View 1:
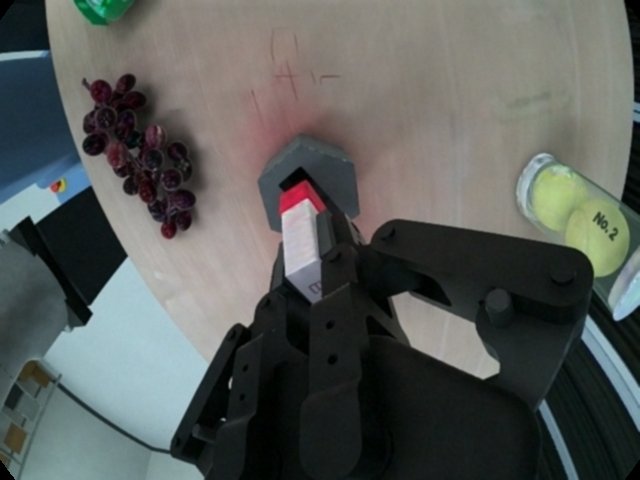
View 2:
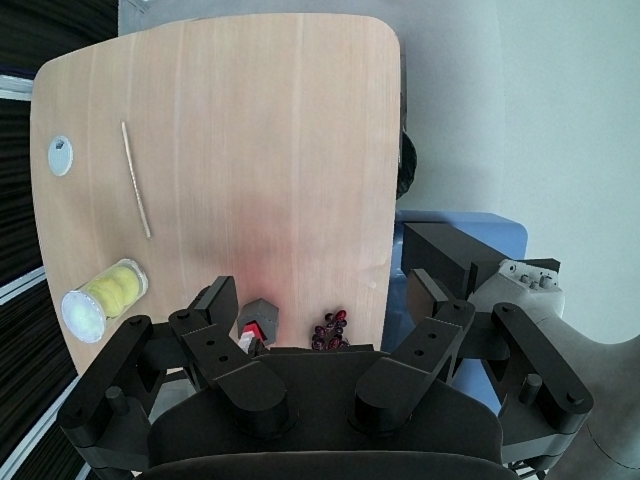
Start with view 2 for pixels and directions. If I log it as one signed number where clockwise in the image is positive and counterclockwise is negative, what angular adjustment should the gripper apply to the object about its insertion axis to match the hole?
-8.1°
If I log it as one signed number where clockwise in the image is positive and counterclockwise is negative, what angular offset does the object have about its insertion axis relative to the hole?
8.1°
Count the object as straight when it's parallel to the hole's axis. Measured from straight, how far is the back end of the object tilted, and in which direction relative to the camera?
3.1°, toward the camera
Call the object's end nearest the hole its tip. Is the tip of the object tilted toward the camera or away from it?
away
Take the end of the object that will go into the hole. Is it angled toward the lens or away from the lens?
Away from the lens
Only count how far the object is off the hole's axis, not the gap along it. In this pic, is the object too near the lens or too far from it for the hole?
Too near
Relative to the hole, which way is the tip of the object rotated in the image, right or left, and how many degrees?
Right, 2.8 degrees
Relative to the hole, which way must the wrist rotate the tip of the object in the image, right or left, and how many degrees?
Left, 2.8 degrees
